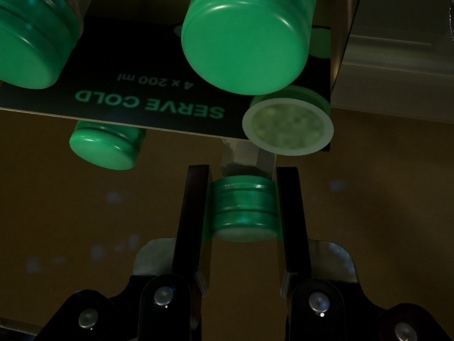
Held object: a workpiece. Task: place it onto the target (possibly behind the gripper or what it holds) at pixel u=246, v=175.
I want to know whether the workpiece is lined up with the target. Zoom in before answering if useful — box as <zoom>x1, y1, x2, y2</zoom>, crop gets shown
<zoom>190, 150, 300, 260</zoom>
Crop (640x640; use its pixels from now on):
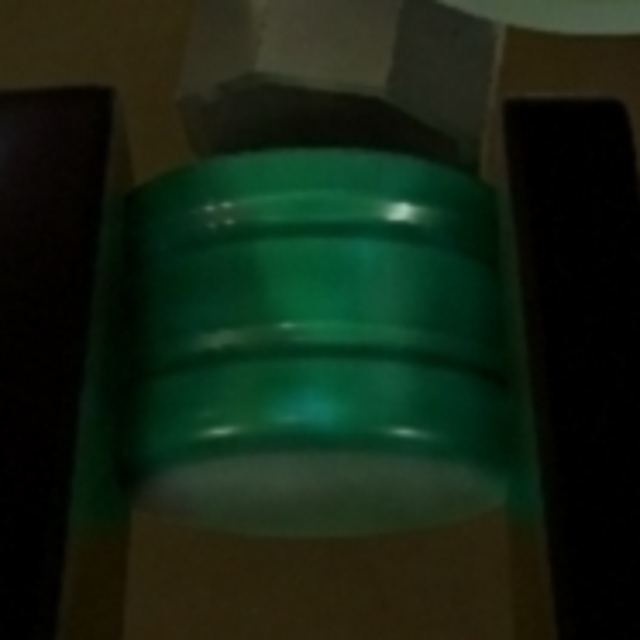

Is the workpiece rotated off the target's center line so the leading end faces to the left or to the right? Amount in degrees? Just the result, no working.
Left, 10°

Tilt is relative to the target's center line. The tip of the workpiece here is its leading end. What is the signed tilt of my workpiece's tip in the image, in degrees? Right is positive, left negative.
-10°

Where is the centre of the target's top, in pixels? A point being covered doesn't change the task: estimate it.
(328, 147)

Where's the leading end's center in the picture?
(311, 222)

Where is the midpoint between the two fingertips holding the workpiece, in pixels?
(314, 185)

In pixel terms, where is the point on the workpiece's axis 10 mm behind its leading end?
(311, 378)

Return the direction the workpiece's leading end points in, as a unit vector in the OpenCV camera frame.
[0.02, -0.91, 0.41]

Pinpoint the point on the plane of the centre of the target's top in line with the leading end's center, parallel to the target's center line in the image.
(324, 149)

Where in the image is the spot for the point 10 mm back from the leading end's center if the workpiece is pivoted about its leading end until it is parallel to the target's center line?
(282, 375)
